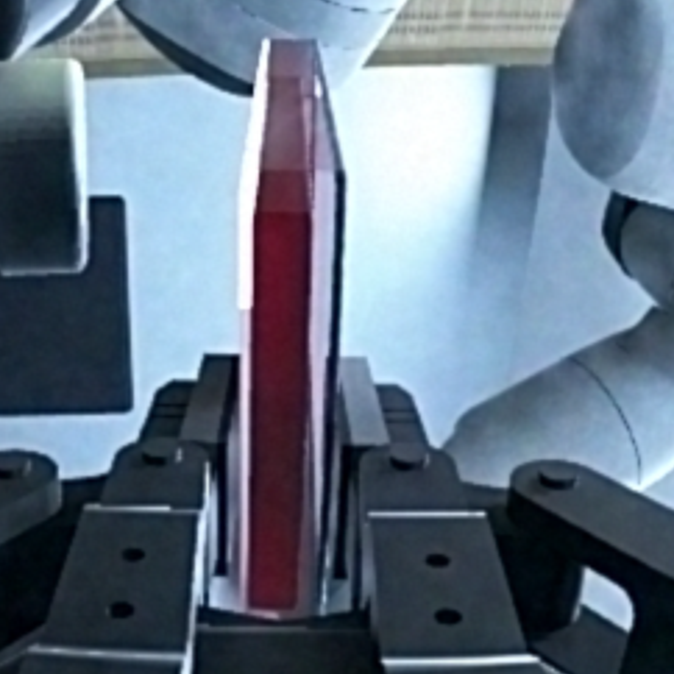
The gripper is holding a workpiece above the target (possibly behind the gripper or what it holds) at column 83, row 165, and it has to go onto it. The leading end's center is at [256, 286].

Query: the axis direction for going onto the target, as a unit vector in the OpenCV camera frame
[-0.99, 0.02, -0.14]
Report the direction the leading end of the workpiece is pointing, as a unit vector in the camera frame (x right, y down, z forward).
[-1.00, -0.02, 0.05]
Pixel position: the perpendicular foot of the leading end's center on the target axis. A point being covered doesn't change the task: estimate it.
[255, 161]
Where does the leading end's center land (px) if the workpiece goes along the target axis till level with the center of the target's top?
[87, 292]
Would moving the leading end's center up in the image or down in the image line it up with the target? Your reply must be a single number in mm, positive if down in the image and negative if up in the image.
-25.8
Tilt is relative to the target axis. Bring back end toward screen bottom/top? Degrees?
Toward screen top, 3°
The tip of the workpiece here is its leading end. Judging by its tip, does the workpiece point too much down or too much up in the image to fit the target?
up
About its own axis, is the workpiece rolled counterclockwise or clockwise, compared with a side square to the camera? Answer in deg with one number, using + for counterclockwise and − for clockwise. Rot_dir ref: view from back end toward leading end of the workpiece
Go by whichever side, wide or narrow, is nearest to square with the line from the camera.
23
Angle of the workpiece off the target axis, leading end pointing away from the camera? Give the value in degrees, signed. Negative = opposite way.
11
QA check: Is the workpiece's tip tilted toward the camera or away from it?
The tip is tilted 11° away from the camera.
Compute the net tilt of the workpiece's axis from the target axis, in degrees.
11 degrees
